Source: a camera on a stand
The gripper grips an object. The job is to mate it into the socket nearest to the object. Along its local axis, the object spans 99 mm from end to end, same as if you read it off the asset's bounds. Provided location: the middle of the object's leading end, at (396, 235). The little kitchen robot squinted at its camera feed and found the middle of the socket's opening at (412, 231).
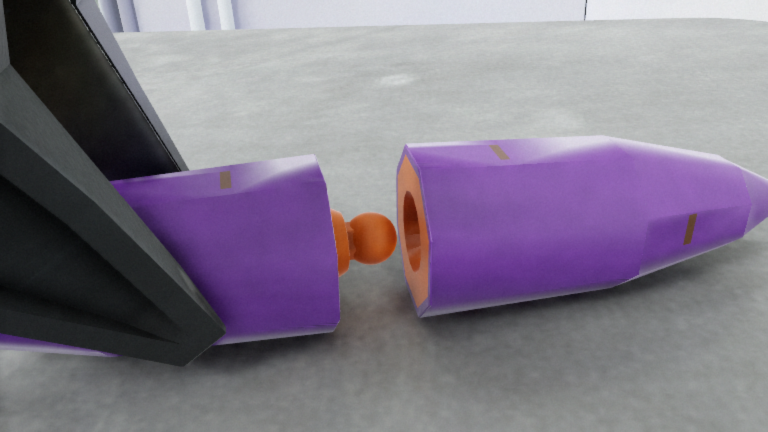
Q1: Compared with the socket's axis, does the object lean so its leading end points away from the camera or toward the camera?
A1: Away
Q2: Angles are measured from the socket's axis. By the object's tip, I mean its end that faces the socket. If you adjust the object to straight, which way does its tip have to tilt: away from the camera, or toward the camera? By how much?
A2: Toward the camera, 3 degrees
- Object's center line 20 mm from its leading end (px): (300, 246)
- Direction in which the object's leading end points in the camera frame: [0.97, -0.11, 0.20]
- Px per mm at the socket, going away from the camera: 0.9
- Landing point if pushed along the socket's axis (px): (412, 233)
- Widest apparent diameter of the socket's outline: 80 px
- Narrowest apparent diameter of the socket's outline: 14 px
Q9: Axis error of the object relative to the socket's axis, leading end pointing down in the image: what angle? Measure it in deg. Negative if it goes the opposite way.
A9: -1
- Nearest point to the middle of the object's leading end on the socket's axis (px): (396, 233)
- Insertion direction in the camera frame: [0.98, -0.11, 0.14]
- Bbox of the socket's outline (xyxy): [404, 192, 420, 271]
